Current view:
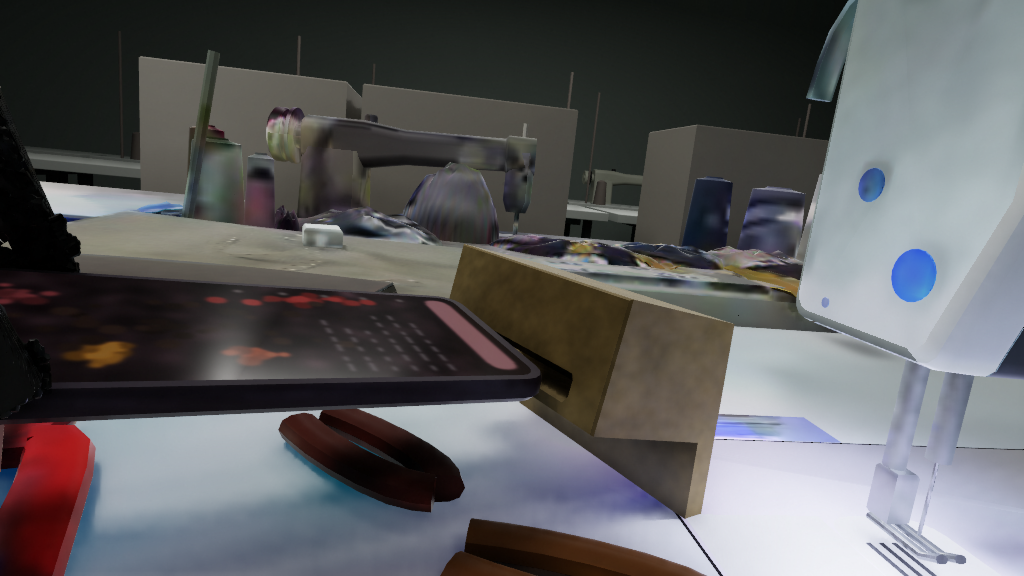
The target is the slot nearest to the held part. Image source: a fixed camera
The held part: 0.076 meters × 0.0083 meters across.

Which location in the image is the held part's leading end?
(495, 341)
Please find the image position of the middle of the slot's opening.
(506, 352)
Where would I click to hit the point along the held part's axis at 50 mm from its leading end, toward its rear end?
(363, 339)
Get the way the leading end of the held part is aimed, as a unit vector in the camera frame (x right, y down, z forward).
[0.84, 0.07, 0.54]
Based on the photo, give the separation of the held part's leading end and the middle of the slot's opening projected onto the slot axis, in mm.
4 mm
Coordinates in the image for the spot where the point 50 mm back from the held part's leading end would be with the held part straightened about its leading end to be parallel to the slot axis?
(366, 321)
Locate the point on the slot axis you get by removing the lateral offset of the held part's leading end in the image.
(497, 351)
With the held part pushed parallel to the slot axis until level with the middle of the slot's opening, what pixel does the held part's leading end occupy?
(505, 343)
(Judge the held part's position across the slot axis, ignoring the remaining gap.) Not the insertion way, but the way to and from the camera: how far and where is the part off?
2 mm too far from the camera
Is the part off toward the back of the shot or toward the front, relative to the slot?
Toward the back
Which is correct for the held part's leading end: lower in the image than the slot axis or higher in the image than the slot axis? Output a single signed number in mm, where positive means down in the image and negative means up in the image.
-3
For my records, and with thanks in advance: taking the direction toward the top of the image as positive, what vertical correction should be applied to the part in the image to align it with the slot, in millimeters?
-3 mm
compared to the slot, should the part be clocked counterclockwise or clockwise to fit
counterclockwise
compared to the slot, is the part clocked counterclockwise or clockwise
clockwise
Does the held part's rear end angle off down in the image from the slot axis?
yes
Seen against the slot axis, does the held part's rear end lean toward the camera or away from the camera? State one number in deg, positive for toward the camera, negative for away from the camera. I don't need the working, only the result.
-1
